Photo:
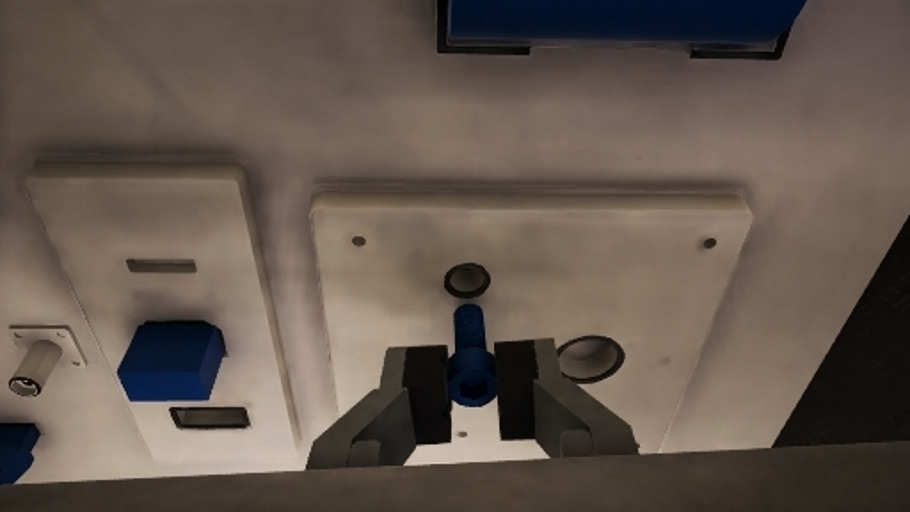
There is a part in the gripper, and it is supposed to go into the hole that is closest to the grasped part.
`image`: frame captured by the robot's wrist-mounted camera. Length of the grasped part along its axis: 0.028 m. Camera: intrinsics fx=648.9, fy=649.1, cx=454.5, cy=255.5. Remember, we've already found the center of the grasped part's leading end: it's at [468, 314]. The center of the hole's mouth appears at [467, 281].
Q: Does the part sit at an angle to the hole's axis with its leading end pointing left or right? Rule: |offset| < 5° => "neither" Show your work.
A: Leading end at [468, 314]
20 mm back along its center line: [471, 365]
If it were straight, that would be at [472, 371]
The difference has a component of 0.1 px right
At about 4.03 px/mm, that's 0.1 / 4.03 = 0.0 mm
Its back end leans asin(0.0 / 20) = 0° that way
So: neither
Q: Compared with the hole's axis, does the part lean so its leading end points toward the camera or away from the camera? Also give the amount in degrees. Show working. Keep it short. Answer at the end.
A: If it were straight, the part would be seen about 45° from end-on
It's seen about 39° from end-on
Its back end leans 45 - 39 = 6° toward the camera, so its leading end points away from the camera
So: 6° away
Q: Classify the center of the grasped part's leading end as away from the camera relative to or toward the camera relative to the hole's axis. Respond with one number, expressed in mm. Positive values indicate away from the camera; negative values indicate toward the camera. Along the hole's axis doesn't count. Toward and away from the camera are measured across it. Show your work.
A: Leading end at [468, 314], hole at [467, 281]
Gap along the axis ≈ 2.8 mm
Pushed straight in, it lands at [468, 307]
Its miss has a component of 26.3 px away from the camera
Scale that way ≈ 2.68 px/mm
Offset = 26.3 / 2.68 = 9.8 mm
So: 9.8
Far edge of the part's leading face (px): [469, 326]
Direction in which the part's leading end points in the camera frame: [-0.02, -0.55, 0.83]
